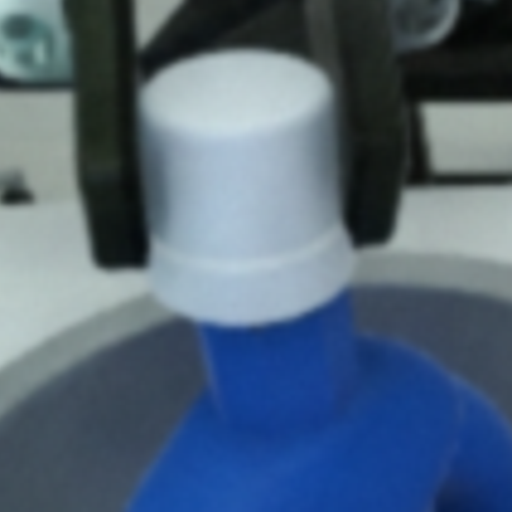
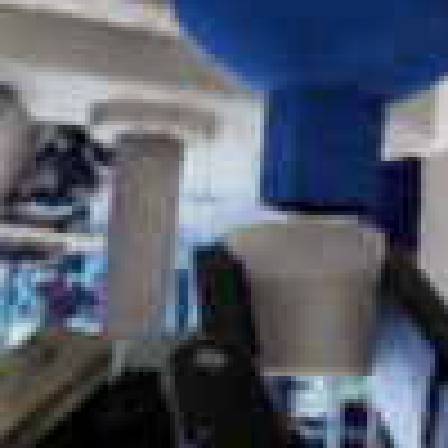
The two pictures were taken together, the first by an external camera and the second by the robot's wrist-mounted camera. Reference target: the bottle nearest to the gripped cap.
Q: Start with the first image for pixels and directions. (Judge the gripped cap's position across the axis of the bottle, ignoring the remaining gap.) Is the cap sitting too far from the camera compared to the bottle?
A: No
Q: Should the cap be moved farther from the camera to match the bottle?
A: Yes
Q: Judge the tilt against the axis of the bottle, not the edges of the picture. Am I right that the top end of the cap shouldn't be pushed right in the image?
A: Yes
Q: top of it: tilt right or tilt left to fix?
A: left
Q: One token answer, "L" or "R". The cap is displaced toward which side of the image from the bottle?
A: L
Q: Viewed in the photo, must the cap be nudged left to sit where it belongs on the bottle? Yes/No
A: No
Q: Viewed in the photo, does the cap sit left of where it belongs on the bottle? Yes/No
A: Yes
